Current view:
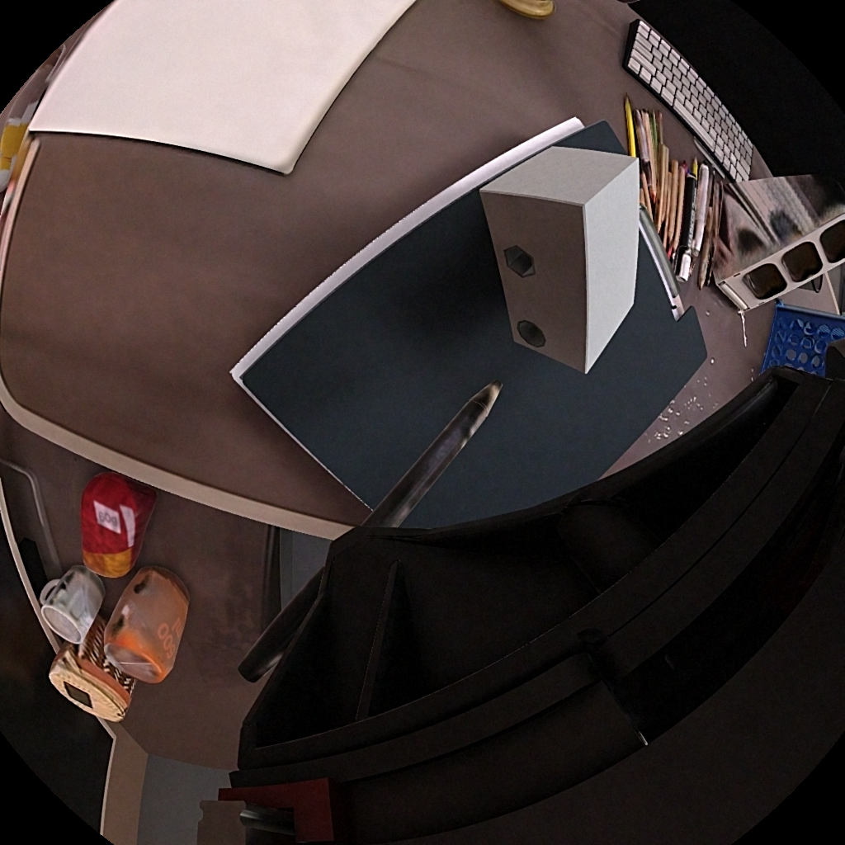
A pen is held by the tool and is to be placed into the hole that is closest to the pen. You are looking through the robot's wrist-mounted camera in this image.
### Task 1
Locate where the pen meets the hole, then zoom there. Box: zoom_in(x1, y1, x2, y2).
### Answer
zoom_in(400, 260, 580, 440)
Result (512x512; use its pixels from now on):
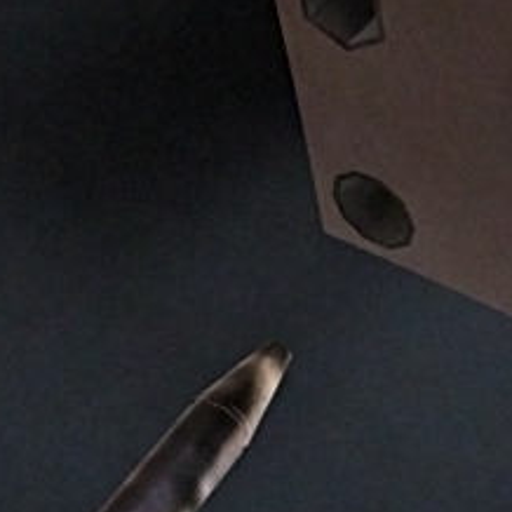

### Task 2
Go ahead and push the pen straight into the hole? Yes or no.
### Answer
No. Tilt the pen's rear end 15° farther from the camera, pivoting on its leading end. Shift the pen 3.4 mm left. Then slide it straight in.
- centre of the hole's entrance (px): [372, 211]
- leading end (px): [280, 349]
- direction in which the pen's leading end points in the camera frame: [0.60, -0.65, 0.46]
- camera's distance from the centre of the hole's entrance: 17.0 cm
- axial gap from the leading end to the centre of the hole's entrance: 30.0 mm
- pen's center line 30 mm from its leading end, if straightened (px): [151, 495]
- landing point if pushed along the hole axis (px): [388, 224]
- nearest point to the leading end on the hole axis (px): [263, 334]
